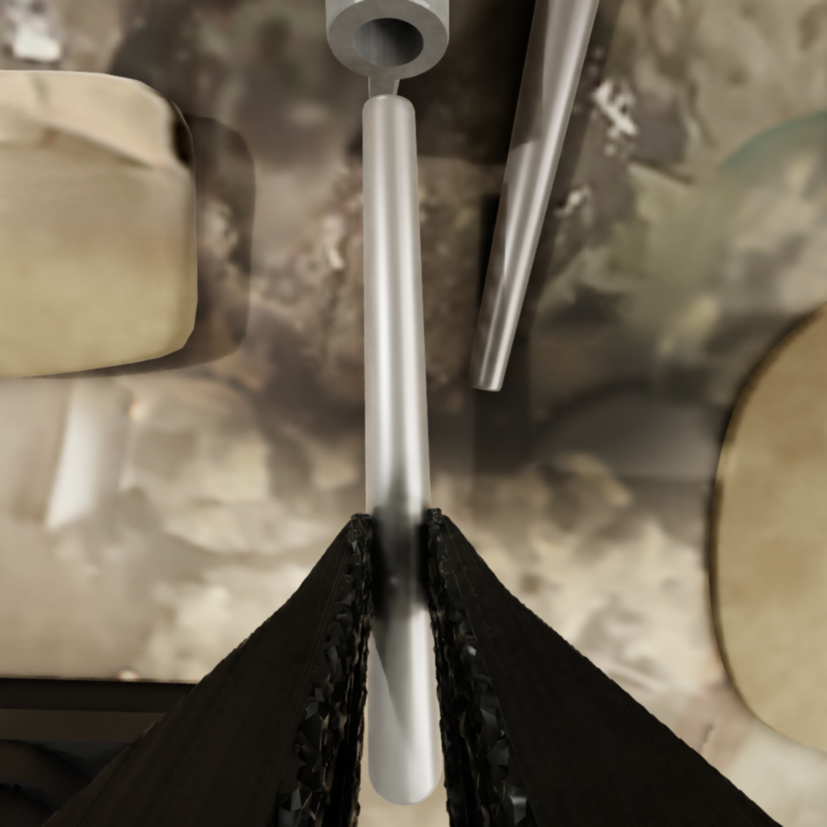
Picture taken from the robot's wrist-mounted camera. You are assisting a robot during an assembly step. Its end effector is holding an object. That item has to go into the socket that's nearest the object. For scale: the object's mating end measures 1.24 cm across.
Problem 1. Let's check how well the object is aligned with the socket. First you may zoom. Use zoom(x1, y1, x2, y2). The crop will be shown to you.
zoom(150, 0, 600, 450)
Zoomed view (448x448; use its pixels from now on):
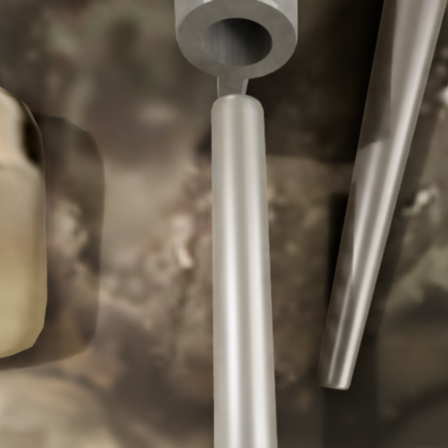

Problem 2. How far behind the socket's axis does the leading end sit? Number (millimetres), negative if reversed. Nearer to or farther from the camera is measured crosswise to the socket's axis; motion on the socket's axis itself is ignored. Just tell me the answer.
3.9

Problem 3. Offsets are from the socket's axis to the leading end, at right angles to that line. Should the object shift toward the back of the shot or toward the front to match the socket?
Toward the front

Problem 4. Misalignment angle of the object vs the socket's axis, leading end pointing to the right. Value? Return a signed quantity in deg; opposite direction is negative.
-0.2

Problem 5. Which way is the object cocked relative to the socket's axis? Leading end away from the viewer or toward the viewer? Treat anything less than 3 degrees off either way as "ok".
ok
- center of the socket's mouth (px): [237, 44]
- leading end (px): [237, 106]
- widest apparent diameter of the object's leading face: 53 px
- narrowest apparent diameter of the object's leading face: 29 px
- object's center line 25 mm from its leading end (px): [240, 238]
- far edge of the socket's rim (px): [237, 66]
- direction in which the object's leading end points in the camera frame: [-0.02, -0.99, -0.15]
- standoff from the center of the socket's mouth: 8.7 mm
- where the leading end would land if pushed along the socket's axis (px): [236, 57]
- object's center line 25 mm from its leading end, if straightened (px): [240, 238]
